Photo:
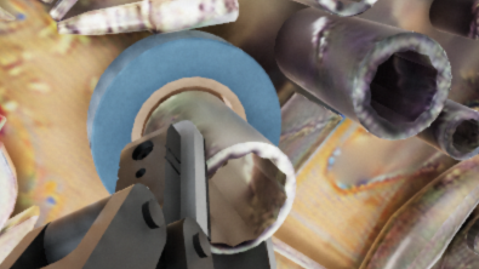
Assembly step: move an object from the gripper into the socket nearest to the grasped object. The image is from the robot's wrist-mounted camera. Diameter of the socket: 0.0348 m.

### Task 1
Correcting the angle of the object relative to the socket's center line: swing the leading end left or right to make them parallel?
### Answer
Right
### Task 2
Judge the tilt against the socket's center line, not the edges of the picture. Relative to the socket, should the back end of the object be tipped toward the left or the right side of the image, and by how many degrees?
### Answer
Toward the left side, 5 degrees
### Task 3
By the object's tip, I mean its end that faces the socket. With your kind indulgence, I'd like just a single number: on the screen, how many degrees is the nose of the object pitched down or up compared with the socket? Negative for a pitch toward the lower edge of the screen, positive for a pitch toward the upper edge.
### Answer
+5°
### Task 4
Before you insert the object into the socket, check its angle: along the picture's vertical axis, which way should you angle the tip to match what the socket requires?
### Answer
Down
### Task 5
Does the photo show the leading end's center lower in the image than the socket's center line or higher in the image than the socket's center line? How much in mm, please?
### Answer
Higher, 1.7 mm
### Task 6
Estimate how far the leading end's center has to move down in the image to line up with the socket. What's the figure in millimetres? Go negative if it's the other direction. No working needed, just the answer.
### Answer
1.7
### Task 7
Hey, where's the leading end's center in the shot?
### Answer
[188, 135]
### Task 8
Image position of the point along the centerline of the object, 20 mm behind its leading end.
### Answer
[212, 164]
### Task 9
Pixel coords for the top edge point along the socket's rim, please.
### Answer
[191, 86]
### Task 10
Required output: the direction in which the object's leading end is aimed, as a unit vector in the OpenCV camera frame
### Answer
[-0.33, -0.27, 0.91]
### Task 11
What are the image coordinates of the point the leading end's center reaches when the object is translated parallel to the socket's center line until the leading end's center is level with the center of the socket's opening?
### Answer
[185, 130]
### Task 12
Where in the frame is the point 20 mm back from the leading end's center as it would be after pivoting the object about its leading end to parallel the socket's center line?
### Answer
[206, 159]
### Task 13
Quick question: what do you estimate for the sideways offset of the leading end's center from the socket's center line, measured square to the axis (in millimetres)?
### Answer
2.6 mm
